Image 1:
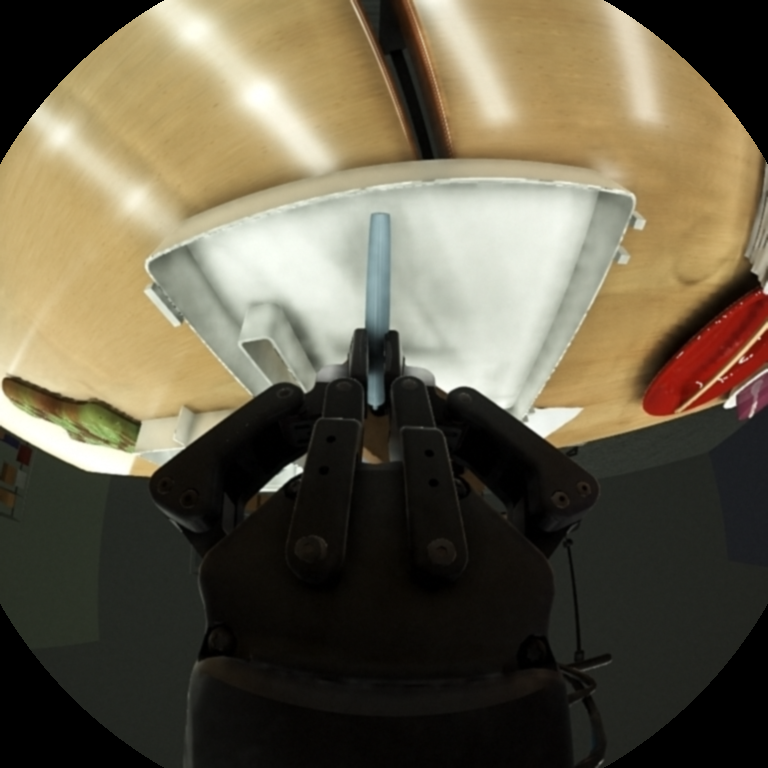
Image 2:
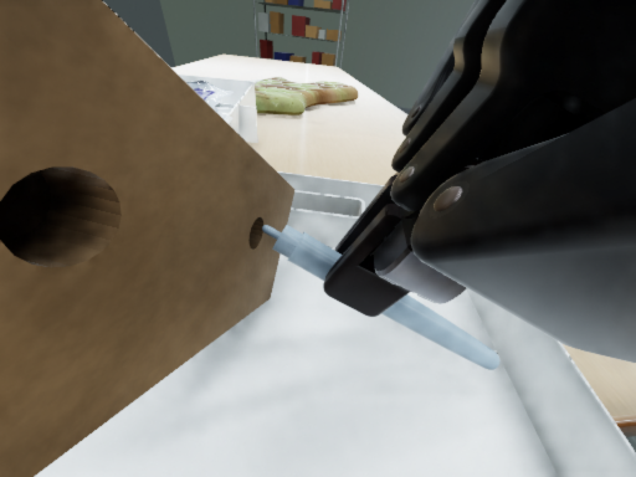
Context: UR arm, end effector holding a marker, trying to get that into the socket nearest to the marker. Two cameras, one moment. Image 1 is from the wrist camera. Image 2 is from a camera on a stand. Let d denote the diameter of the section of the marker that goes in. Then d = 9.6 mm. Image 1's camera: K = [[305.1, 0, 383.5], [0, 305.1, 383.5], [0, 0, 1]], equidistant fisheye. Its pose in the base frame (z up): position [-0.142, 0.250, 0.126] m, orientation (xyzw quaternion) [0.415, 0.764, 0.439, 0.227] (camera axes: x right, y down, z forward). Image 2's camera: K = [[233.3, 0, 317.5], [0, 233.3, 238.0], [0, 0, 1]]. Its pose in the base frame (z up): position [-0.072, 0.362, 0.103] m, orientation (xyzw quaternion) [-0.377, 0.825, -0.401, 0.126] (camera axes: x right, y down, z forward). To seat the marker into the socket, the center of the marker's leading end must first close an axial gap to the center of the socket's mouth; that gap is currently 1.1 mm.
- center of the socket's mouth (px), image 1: (379, 407)
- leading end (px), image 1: (375, 409)
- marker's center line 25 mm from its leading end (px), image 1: (376, 371)
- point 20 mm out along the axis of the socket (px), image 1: (379, 389)
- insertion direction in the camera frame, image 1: [-0.01, 0.51, 0.86]
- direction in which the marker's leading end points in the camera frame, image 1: [-0.04, 0.80, 0.60]
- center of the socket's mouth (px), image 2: (256, 233)
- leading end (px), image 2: (262, 226)
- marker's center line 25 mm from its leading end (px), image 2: (325, 263)
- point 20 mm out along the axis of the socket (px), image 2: (314, 247)
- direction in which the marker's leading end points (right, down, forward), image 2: [-0.85, -0.51, -0.11]
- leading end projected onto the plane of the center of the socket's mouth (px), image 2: (259, 225)
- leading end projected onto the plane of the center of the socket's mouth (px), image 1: (375, 410)

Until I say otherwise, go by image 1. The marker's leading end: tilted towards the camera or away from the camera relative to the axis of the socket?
towards

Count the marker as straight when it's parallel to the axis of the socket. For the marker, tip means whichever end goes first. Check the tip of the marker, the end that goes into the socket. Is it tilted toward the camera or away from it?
Toward the camera

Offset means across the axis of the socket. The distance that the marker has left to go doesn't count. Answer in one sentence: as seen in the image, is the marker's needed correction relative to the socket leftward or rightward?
Its needed correction is rightward.

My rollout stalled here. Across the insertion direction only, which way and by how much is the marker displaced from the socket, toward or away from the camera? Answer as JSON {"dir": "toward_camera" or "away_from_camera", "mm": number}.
{"dir": "toward_camera", "mm": 1.5}

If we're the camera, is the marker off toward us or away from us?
toward us

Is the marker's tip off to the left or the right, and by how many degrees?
The left, 2°

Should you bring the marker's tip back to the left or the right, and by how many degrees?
The right, 2°
